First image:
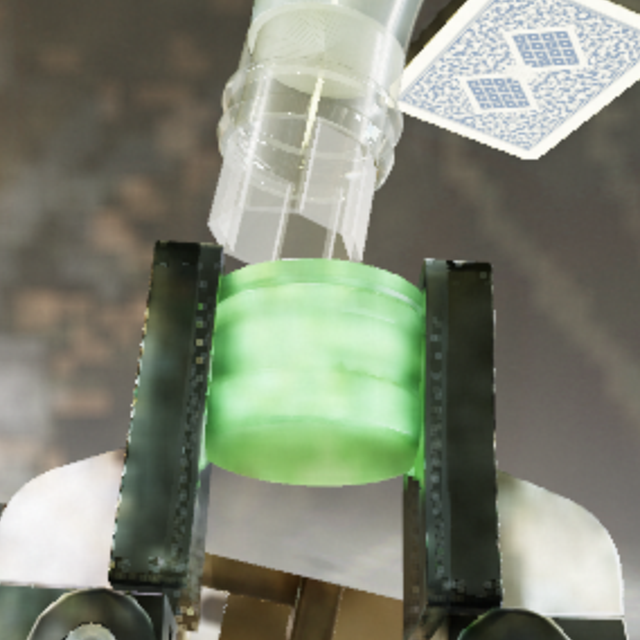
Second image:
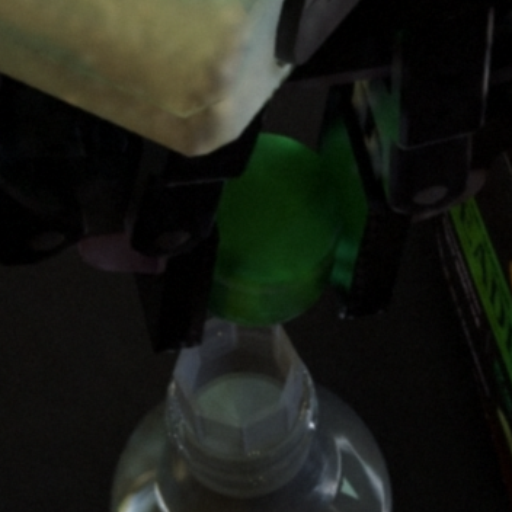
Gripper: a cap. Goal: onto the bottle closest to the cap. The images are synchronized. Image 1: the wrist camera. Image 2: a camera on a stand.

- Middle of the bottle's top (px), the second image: (237, 368)
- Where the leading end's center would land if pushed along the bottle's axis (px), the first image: (336, 204)
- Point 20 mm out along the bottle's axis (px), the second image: (232, 320)
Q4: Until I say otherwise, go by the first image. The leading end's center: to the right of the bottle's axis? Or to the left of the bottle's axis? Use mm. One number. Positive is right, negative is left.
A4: 5
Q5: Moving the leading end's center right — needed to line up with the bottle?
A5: No
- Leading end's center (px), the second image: (252, 254)
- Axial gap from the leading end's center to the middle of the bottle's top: 13 mm
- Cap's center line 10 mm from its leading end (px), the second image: (258, 226)
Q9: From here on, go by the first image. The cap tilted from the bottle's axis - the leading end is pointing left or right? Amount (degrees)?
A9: Left, 8 degrees
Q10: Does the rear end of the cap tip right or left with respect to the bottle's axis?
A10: Right
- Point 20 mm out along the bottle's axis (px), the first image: (254, 388)
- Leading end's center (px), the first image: (317, 305)
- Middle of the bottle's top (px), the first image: (285, 243)
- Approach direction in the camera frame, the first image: [0.17, -0.85, 0.49]
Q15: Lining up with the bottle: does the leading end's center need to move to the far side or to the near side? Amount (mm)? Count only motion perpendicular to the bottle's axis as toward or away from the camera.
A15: Far side, 13 mm
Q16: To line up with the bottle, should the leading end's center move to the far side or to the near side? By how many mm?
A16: Far side, 13 mm
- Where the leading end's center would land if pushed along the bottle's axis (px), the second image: (254, 287)
